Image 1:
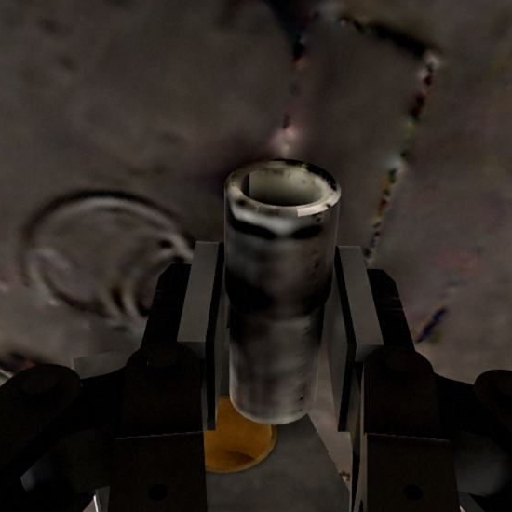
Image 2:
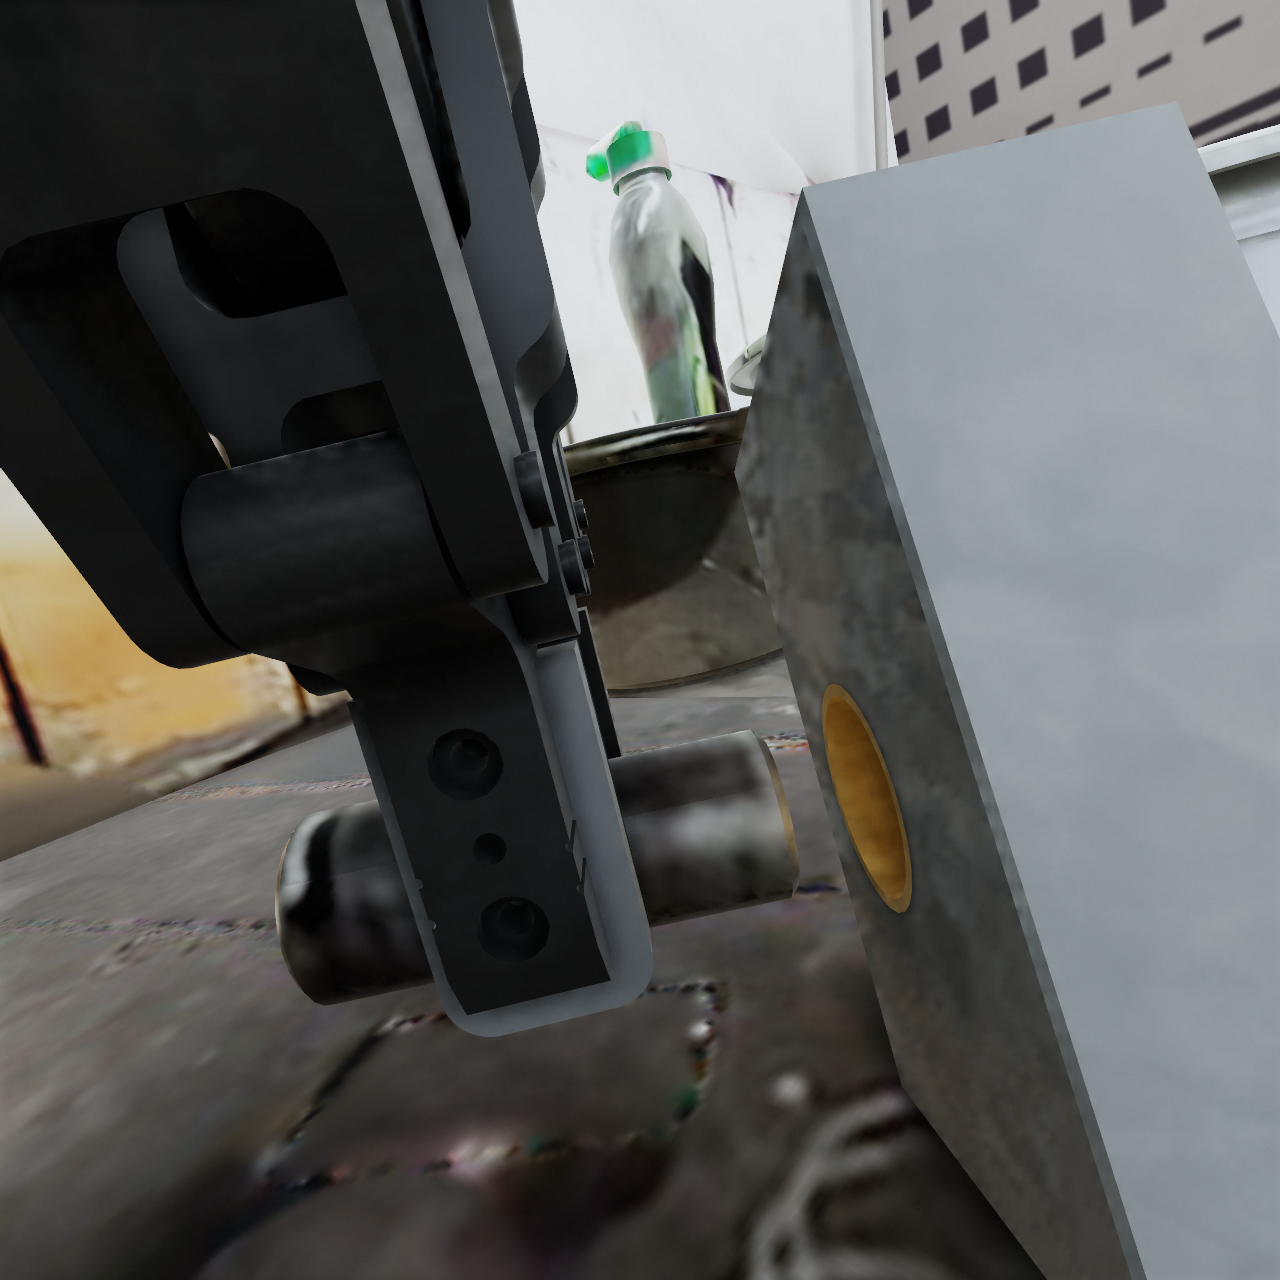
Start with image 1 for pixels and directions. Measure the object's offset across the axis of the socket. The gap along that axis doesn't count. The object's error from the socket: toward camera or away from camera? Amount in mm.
Away from camera, 4.4 mm.
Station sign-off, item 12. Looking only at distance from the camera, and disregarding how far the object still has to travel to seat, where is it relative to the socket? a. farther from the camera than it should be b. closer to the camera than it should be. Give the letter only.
a
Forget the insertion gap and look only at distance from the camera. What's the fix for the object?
Move it toward the camera.
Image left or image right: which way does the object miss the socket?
Image right
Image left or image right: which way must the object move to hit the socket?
Image left
